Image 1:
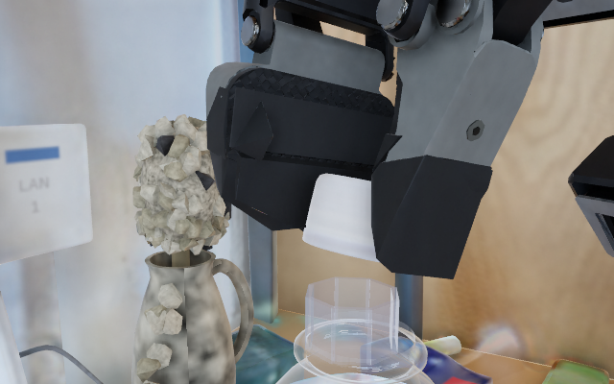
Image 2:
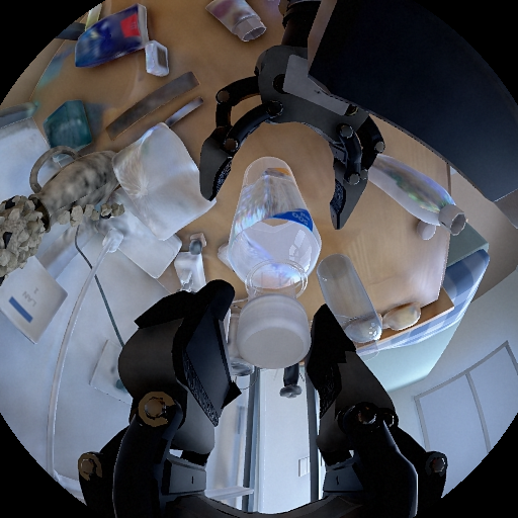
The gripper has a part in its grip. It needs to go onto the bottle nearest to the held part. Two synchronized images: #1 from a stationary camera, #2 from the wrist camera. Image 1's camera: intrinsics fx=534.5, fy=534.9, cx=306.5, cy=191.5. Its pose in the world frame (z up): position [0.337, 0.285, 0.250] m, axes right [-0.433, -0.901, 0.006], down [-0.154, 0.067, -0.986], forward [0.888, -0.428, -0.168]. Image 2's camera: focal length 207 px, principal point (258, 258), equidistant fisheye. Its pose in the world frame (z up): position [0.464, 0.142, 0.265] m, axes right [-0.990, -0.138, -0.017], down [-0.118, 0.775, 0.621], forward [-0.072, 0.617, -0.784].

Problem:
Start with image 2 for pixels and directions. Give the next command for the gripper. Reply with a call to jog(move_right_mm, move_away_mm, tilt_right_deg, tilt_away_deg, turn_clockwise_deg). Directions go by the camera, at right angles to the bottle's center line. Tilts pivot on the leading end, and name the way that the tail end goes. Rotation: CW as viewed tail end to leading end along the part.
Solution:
jog(0.1, 2.5, 0, 15, 0)
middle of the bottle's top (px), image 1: (352, 292)
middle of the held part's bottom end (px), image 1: (360, 252)
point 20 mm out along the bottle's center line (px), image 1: (353, 214)
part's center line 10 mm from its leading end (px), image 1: (368, 213)
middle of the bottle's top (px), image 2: (272, 306)
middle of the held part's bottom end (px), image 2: (273, 320)
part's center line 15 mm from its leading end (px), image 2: (273, 344)
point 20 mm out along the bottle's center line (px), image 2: (273, 342)
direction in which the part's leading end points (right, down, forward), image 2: [0.04, -0.40, 0.91]
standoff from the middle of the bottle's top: 10 mm
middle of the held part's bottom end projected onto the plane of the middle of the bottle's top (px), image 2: (272, 303)
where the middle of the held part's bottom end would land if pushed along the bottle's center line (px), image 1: (359, 289)
